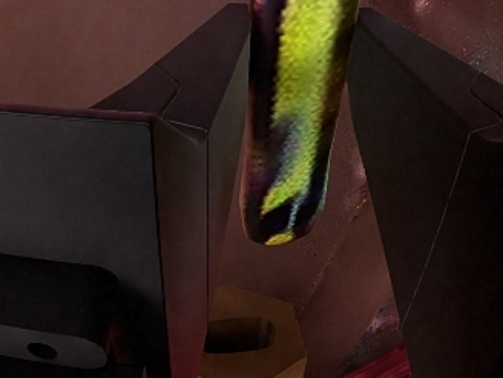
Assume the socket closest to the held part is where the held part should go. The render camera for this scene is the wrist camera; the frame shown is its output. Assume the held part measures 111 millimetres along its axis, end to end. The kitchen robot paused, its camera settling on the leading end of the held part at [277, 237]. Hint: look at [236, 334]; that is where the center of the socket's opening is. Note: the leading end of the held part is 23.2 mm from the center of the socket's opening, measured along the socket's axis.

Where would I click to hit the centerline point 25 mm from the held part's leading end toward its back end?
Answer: [285, 177]
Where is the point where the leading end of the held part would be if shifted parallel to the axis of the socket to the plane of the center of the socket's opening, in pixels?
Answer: [269, 296]
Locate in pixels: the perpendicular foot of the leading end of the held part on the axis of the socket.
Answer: [241, 276]
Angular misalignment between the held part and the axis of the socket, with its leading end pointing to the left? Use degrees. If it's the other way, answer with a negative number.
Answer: 0
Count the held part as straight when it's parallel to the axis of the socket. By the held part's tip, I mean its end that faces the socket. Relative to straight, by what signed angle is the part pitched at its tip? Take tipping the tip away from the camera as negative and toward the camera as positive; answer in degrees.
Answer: -15°
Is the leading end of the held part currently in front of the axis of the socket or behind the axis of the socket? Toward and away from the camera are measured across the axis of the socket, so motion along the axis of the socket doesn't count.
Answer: Behind
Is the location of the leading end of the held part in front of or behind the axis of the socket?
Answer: Behind
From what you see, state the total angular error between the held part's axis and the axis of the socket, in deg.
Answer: 15
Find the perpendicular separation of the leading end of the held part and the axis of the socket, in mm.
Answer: 16.7
